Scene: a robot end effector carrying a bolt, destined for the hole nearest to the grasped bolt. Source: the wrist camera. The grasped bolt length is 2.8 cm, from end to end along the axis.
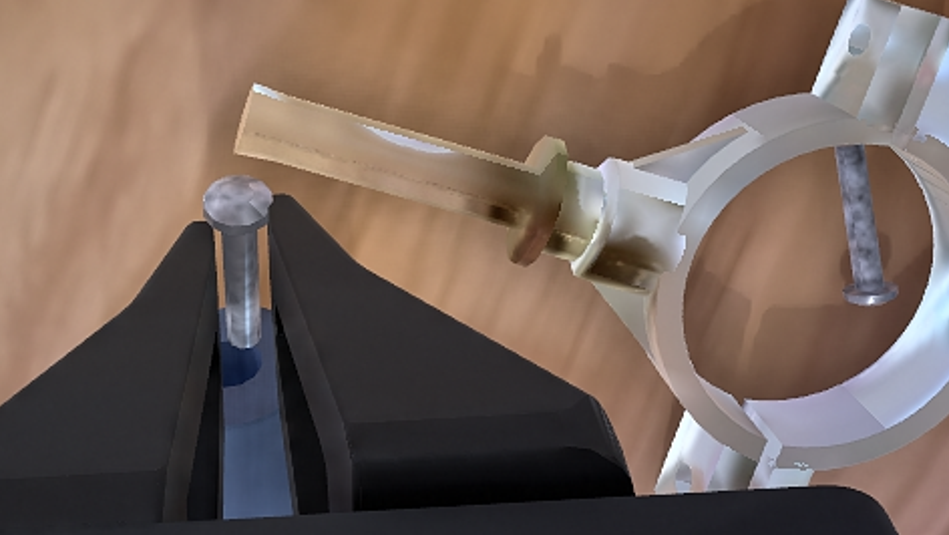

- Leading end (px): (244, 334)
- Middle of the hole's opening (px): (231, 363)
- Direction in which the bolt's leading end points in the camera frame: [0.03, 0.71, 0.70]
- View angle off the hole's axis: 45 deg
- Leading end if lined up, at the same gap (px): (220, 319)
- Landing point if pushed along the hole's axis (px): (254, 378)
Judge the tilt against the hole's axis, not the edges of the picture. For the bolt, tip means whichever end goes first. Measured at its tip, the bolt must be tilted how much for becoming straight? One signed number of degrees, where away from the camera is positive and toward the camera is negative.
-9°
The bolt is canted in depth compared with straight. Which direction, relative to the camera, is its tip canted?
Away from the camera
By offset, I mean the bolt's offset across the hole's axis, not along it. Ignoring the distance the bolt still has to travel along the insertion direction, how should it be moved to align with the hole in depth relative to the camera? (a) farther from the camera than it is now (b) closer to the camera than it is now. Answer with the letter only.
a
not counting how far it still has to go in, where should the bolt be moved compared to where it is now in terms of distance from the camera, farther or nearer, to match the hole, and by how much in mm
farther, 3.9 mm
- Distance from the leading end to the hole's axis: 4.7 mm
